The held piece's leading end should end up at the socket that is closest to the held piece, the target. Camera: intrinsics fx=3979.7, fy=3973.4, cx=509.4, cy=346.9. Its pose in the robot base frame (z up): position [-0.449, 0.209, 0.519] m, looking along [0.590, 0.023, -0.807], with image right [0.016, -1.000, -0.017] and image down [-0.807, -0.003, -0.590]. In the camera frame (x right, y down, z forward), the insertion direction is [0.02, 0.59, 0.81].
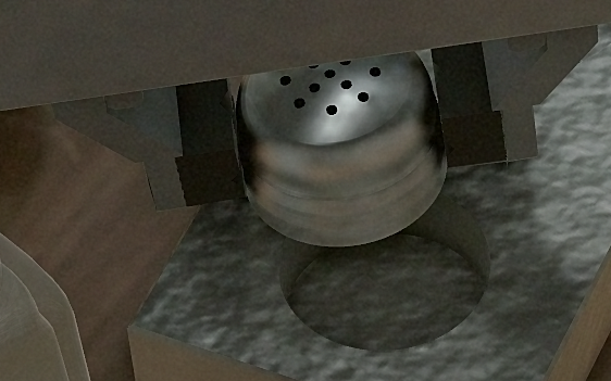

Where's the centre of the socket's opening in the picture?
(384, 265)

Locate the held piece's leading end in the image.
(345, 168)

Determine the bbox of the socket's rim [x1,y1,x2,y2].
[279, 182, 490, 350]

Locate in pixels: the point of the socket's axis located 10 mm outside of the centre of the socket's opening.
(381, 226)

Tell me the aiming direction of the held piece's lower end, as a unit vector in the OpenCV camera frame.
[0.08, 0.62, 0.78]

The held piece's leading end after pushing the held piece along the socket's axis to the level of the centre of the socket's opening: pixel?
(346, 177)

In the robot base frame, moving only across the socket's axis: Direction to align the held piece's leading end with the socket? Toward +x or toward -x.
-x

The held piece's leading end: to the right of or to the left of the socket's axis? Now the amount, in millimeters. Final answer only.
left, 5.0 mm

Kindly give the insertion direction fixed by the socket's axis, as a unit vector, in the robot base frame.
[0.00, 0.00, -1.00]

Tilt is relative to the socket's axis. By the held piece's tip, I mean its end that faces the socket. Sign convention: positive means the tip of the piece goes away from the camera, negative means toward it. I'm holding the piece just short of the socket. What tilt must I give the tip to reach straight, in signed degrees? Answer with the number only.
2

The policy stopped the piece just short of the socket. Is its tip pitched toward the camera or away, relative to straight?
Its tip is pitched toward the camera.

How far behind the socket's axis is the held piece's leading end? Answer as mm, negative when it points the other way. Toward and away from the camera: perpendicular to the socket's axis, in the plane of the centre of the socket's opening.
18.4

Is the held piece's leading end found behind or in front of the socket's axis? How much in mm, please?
behind, 18.4 mm

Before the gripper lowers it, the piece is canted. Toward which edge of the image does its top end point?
Left

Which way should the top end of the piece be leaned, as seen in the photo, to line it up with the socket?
Right

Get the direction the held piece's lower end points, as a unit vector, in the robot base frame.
[-0.04, -0.06, -1.00]
